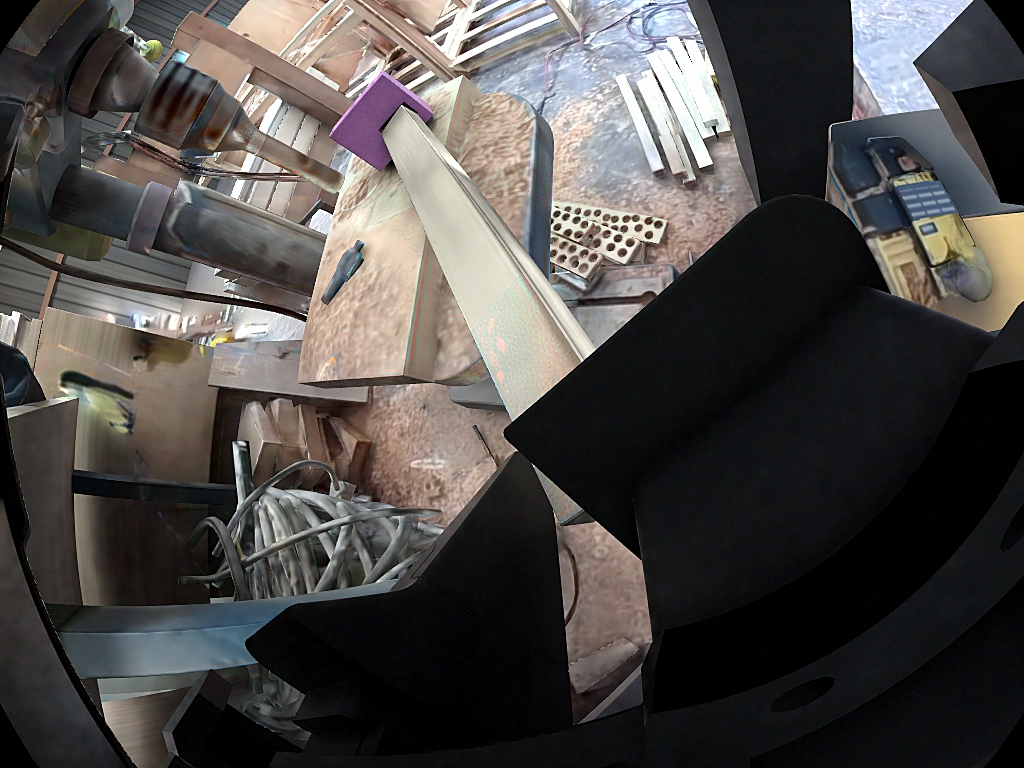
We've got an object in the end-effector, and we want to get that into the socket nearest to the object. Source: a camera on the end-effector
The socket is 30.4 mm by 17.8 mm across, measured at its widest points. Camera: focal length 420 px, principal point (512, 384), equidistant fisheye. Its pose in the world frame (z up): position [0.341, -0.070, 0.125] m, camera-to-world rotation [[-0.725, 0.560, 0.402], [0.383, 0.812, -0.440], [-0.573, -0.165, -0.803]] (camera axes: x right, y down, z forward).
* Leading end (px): (398, 123)
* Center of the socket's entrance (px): (399, 122)
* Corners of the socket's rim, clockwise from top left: (403, 101), (420, 115), (394, 142), (377, 130)
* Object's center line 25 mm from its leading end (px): (403, 131)
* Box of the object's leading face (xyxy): [380, 104, 417, 142]
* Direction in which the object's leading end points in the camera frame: [-0.37, -0.74, 0.56]
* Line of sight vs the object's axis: 17.1 degrees

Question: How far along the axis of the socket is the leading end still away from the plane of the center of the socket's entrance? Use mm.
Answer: Unclear when looking along the axis: probably 0 to 31 mm. A look from the side would help.
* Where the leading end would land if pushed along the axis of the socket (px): (398, 122)

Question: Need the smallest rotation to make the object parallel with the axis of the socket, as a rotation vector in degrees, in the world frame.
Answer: [5, 1, -4]

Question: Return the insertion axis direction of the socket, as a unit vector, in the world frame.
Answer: [0.00, -0.98, -0.21]

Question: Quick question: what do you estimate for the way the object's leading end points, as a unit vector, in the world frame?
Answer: [0.08, -0.99, -0.12]

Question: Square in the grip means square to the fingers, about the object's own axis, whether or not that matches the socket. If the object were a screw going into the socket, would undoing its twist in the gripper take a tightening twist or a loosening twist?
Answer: It would take a tightening twist of 6.6 degrees.

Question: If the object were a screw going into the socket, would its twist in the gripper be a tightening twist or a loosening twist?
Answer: It would be a loosening twist of 6.6 degrees.

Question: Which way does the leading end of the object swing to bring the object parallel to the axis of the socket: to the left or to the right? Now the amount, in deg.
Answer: Right, 6.8 degrees

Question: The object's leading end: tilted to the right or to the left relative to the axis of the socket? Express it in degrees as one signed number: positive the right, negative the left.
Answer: -6.8

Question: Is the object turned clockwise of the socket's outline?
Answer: No.

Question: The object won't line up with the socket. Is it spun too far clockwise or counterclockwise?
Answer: It's spun 6.9° too far counterclockwise.

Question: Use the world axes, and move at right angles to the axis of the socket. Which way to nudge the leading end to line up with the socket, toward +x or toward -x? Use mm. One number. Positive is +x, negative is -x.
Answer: -0.4

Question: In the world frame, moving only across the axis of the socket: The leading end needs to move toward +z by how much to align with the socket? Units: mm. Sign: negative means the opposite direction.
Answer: -0.1
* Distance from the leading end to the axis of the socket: 0.4 mm
